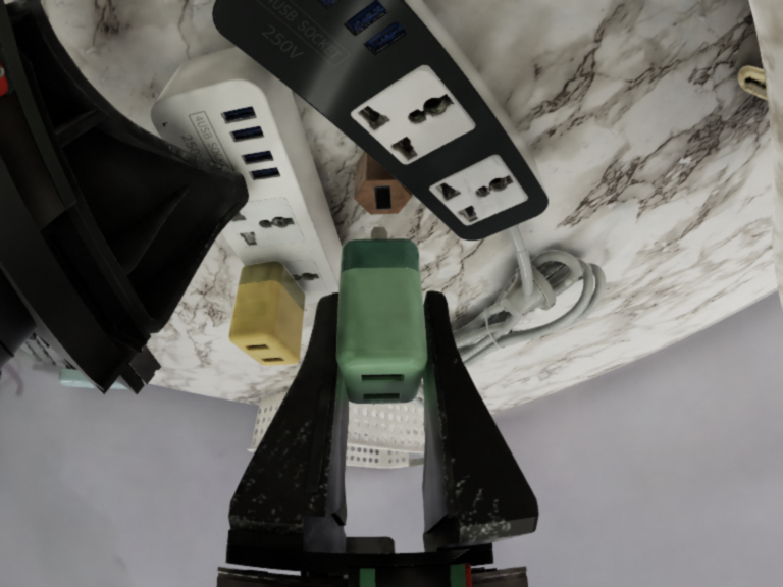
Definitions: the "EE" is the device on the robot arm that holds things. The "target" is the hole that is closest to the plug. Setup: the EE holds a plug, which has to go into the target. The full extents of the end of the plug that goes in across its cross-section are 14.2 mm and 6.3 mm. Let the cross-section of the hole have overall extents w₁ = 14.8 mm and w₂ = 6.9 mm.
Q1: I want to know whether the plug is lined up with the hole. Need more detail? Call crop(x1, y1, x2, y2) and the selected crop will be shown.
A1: crop(250, 140, 520, 410)
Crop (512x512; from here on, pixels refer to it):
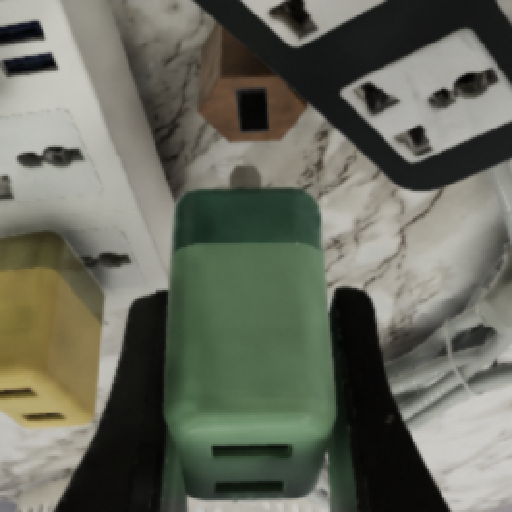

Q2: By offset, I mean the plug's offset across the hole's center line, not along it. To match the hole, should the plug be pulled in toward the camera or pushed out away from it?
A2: Pushed out

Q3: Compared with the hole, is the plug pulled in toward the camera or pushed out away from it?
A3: Pulled in

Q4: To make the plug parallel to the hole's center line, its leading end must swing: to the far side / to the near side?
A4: Near side

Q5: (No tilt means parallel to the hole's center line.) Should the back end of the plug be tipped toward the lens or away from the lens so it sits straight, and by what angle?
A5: Away from the lens, 3°

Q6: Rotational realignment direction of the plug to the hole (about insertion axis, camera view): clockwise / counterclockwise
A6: counterclockwise

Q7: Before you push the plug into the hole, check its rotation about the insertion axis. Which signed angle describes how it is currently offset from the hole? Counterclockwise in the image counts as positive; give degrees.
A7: -4°

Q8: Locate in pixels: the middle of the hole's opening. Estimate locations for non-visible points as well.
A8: x=252, y=110

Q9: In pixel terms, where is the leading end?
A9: x=244, y=187

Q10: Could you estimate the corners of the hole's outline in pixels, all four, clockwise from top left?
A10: x=235, y=90, x=265, y=88, x=268, y=130, x=240, y=131

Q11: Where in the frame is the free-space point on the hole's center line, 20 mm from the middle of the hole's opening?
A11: x=252, y=175

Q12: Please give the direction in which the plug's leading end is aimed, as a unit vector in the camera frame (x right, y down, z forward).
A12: [-0.03, -0.84, 0.54]

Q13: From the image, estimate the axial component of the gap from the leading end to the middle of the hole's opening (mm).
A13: 29.7

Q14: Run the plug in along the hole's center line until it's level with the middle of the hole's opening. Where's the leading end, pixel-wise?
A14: x=245, y=87

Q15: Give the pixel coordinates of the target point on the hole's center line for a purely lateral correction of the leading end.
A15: x=252, y=209

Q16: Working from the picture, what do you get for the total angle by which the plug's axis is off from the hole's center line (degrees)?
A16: 3
